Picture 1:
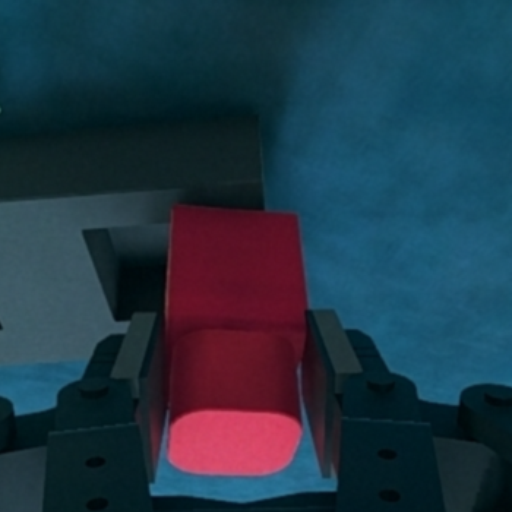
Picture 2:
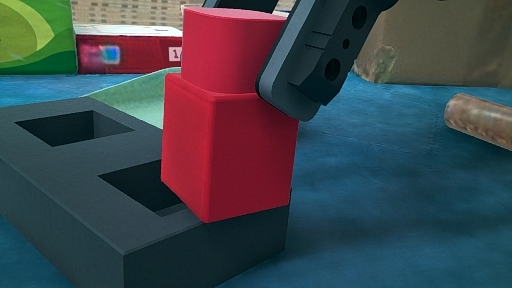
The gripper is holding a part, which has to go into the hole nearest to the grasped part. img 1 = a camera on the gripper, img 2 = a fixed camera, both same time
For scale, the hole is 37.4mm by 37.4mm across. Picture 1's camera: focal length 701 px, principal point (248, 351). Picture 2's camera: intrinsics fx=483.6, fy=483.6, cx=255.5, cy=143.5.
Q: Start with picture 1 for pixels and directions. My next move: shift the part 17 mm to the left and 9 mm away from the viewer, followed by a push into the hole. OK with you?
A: Not yet. Twist the part 12.6 degrees anticlockwise, as seen from its tail end. Then make that move, and guide it straight in.
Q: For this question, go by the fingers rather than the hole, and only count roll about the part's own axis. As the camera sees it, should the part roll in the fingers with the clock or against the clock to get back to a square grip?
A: against the clock
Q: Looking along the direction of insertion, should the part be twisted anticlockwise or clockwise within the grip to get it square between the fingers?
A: anticlockwise
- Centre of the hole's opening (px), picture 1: (166, 274)
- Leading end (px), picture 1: (229, 252)
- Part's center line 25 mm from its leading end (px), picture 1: (230, 326)
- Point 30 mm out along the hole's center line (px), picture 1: (161, 364)
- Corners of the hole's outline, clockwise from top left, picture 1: (80, 229), (227, 218), (240, 313), (114, 322)
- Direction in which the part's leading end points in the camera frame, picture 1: [-0.03, -0.80, 0.60]
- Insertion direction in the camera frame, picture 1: [-0.03, -0.80, 0.59]
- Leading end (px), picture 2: (223, 192)
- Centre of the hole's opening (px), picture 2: (174, 180)
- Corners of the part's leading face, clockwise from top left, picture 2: (160, 181), (239, 168), (290, 204), (204, 224)
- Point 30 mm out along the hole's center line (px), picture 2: (176, 96)
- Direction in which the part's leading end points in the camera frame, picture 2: [-0.09, 0.94, 0.33]
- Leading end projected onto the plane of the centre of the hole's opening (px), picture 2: (223, 193)
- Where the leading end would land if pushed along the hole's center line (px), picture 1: (229, 252)
